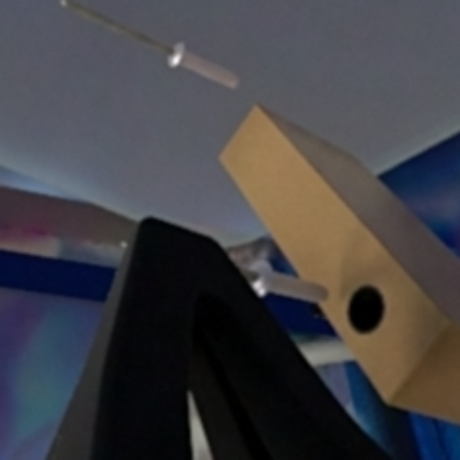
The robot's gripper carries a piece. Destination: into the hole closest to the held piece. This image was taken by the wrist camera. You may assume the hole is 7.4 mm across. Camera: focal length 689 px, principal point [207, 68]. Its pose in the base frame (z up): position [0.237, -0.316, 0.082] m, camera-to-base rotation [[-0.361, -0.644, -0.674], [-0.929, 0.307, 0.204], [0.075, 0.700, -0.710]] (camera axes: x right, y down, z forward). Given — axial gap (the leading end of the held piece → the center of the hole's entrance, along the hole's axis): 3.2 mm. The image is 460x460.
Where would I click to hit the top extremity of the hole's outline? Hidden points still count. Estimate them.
[371, 289]
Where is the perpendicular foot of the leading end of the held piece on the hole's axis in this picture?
[353, 304]
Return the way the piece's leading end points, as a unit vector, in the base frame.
[-0.88, -0.46, -0.11]
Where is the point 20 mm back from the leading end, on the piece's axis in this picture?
[249, 275]
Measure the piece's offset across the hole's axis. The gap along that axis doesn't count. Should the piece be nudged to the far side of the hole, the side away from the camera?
No
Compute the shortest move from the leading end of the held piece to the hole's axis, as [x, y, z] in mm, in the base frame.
[2.8, -5.1, 4.5]
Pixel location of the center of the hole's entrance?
[365, 309]
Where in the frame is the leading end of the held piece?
[324, 294]
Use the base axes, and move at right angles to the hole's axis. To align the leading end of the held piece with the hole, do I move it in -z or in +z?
+z
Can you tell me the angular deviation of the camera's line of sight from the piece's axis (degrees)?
40
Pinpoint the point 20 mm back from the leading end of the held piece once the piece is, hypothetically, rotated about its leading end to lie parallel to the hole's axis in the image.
[246, 264]
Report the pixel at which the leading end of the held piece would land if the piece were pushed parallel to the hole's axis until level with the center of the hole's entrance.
[336, 299]
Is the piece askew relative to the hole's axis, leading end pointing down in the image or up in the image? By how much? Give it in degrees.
4° up
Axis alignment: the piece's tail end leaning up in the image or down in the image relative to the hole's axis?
down
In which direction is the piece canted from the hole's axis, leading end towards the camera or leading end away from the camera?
away
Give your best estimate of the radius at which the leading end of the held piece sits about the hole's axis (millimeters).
7.4
